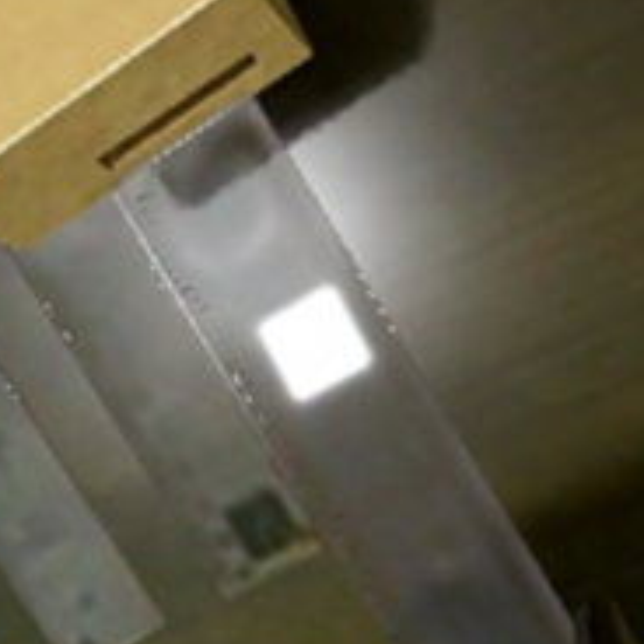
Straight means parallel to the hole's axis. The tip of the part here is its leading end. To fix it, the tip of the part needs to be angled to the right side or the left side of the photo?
It needs to be angled to the right side.

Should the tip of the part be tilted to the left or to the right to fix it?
The tip should be tilted to the right.

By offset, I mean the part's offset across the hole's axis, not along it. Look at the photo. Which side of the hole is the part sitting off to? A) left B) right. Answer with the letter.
A

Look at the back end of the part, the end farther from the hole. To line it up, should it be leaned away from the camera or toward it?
Toward it

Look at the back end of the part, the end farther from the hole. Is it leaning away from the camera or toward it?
Away

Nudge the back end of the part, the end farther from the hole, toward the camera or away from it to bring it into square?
Toward the camera
